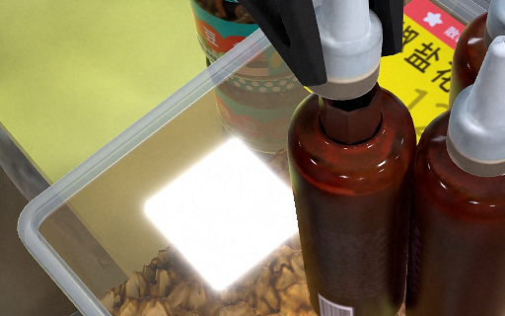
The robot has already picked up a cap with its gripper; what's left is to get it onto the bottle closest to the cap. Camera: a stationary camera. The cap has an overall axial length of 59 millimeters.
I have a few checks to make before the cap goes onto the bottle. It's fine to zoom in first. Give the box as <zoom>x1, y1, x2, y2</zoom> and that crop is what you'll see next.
<zoom>260, 0, 430, 170</zoom>
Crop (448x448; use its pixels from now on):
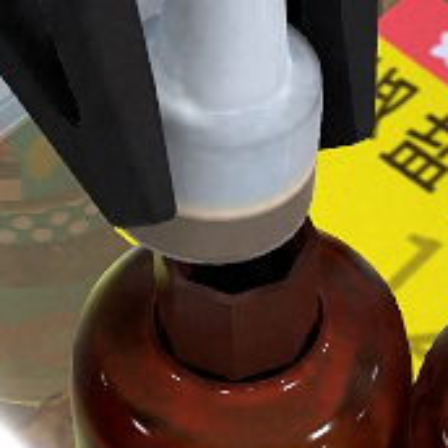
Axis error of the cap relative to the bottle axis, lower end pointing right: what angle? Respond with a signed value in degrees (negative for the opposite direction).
-5
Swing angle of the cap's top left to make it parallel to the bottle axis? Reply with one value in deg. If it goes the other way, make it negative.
5
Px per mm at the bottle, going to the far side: 6.0
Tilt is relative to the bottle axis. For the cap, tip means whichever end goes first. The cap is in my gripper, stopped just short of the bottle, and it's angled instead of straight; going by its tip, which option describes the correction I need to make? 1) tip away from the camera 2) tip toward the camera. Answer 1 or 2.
1
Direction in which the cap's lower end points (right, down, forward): [0.01, 0.63, 0.77]
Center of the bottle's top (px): (235, 236)
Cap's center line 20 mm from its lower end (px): (216, 76)
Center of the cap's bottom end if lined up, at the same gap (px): (233, 186)
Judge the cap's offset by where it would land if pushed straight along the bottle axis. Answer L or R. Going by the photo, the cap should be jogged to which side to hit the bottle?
R
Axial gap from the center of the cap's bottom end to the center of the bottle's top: 11.0 mm
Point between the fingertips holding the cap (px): (245, 185)
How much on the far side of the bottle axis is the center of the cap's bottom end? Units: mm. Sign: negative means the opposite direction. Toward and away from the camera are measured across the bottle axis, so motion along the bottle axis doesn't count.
-0.2
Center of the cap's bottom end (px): (206, 188)
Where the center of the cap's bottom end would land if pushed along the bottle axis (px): (208, 238)
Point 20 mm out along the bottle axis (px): (232, 144)
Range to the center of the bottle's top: 34.2 cm
